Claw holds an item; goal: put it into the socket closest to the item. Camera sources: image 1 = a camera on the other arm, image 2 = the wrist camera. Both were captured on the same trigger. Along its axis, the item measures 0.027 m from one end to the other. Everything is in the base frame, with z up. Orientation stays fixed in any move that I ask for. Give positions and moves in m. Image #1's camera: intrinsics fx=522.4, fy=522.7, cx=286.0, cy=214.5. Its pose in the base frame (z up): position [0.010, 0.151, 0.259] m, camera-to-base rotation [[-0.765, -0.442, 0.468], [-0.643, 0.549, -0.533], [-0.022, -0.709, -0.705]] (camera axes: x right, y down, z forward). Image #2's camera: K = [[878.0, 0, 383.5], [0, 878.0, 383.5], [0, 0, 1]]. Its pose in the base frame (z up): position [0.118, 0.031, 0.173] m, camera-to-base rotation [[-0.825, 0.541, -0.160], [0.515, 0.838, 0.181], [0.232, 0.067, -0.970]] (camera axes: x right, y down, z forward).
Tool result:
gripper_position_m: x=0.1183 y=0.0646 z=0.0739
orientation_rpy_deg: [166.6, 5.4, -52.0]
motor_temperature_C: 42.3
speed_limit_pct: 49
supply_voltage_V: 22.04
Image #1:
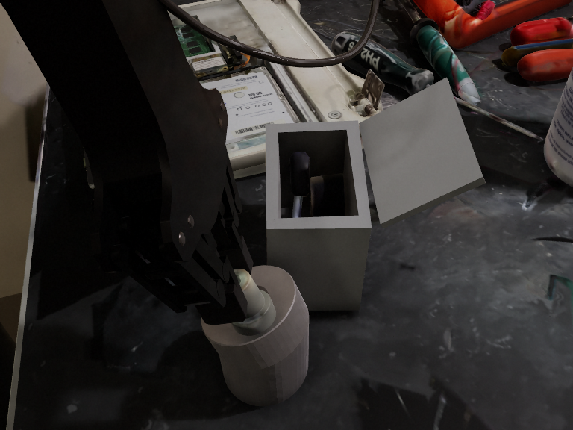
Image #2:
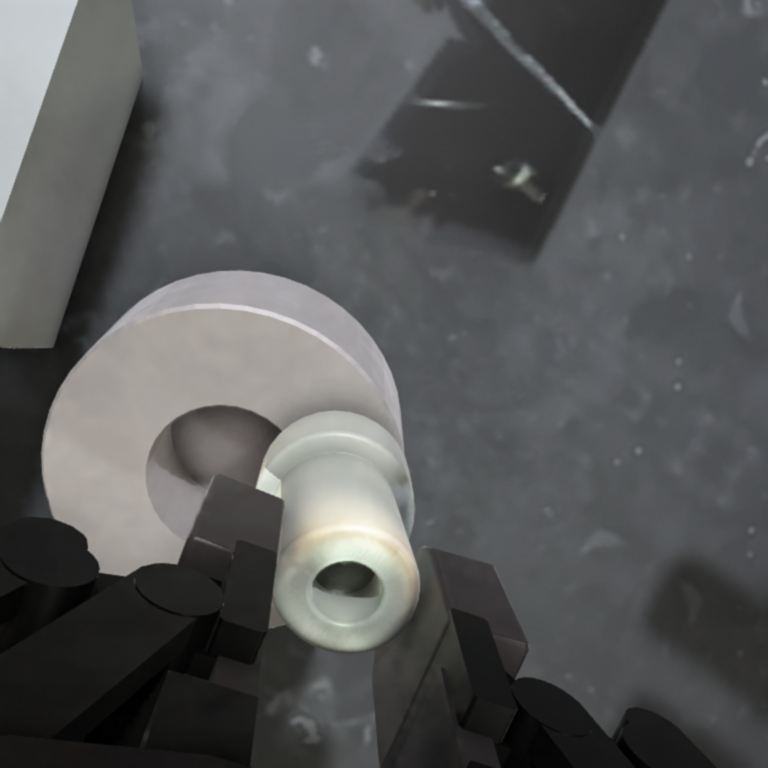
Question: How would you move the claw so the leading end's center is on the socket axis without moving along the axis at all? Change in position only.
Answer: x=0.0129 y=-0.0070 z=-0.0035

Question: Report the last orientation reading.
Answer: [166.6, 5.4, -52.0]
